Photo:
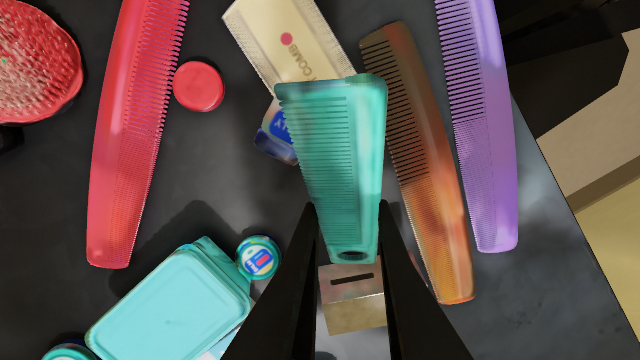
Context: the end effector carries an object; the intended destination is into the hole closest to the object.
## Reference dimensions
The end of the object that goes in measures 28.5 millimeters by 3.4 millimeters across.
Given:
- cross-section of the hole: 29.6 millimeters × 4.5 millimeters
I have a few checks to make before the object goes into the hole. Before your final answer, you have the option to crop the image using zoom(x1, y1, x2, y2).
zoom(250, 100, 490, 340)
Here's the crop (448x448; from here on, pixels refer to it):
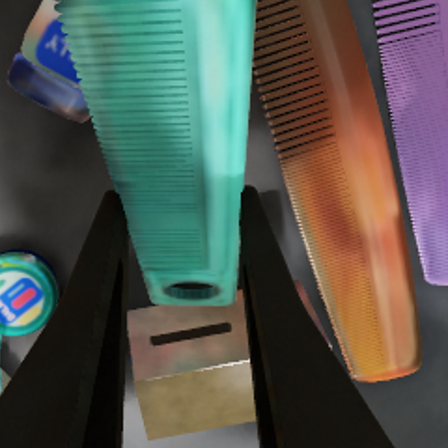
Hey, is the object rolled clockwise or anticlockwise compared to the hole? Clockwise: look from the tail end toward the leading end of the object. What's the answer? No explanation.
Clockwise
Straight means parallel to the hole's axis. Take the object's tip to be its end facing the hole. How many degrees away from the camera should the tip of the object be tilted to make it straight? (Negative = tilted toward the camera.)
-26°
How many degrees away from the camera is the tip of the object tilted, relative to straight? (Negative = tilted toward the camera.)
26°
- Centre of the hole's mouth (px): x=190, y=334
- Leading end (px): x=193, y=300
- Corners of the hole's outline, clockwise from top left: x=148, y=336, x=229, y=321, x=233, y=331, x=150, y=346
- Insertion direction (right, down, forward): [0.15, 0.84, 0.53]
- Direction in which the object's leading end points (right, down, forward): [0.14, 0.52, 0.84]
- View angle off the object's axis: 17 deg
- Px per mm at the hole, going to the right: 2.8
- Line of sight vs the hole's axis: 40 deg
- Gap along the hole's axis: 16 mm
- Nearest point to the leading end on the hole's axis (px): x=185, y=302
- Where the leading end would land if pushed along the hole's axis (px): x=198, y=332
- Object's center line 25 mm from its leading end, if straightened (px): x=185, y=246
